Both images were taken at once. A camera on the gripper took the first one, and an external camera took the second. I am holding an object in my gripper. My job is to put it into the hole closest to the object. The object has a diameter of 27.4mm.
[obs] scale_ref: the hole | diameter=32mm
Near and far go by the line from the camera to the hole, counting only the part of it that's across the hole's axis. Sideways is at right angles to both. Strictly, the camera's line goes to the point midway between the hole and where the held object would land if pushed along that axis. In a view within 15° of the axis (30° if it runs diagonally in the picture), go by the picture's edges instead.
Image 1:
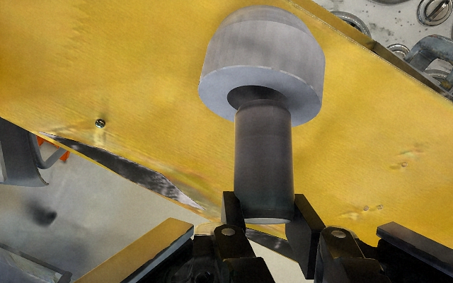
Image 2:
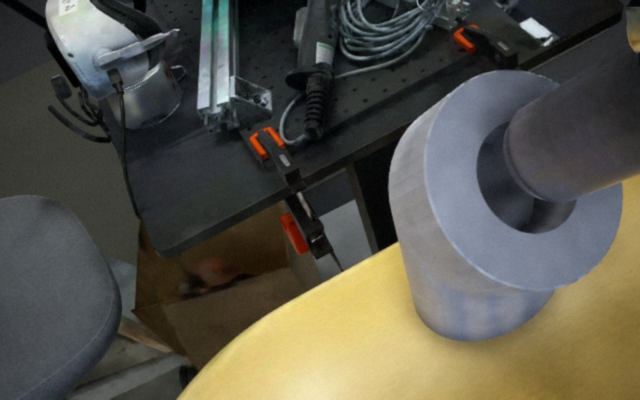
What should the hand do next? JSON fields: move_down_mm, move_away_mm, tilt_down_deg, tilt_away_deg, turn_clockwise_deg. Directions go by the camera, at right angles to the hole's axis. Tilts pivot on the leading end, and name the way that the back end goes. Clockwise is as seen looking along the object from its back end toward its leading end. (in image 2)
{"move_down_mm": 3.4, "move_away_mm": -1.4, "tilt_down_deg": 1, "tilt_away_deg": -9, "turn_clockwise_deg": 0}
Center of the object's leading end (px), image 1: (262, 109)
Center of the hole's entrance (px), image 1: (258, 102)
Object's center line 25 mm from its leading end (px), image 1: (263, 158)
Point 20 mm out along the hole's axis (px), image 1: (252, 138)
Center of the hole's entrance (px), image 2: (528, 175)
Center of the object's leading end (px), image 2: (538, 157)
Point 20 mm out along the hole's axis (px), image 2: (576, 156)
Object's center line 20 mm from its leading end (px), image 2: (597, 129)
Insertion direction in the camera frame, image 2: [-0.28, 0.21, 0.94]
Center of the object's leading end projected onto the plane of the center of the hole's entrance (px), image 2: (527, 162)
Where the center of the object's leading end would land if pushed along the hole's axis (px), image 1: (263, 100)
